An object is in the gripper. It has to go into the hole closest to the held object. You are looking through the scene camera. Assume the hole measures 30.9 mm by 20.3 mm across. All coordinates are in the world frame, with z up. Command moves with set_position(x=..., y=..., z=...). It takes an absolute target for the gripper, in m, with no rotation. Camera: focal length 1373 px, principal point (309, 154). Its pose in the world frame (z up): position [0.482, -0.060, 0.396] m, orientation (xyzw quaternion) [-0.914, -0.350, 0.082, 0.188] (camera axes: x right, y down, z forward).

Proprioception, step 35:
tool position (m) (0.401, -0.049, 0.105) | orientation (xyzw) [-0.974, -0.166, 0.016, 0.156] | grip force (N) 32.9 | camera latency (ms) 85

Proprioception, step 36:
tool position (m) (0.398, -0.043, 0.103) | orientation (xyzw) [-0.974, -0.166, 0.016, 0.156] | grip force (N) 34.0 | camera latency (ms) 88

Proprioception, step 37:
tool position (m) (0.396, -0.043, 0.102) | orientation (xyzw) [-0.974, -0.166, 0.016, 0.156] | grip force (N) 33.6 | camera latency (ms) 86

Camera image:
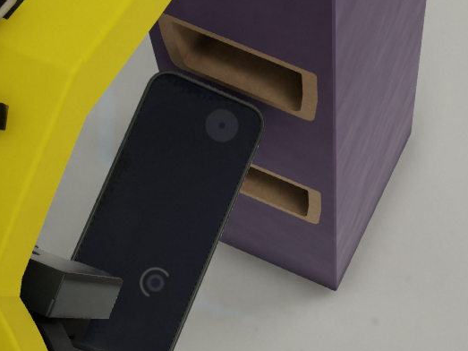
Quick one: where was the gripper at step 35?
(0.401, -0.049, 0.105)
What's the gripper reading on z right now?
0.102
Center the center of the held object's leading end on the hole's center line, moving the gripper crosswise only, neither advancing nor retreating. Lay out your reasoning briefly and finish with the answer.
Now at (0.396, -0.043, 0.102)
Move by (0.006, 0.002, 0.010)
x: 0.396 + 0.006 = 0.402
y: -0.043 + 0.002 = -0.041
z: 0.102 + 0.010 = 0.112
So: set_position(x=0.402, y=-0.041, z=0.112)
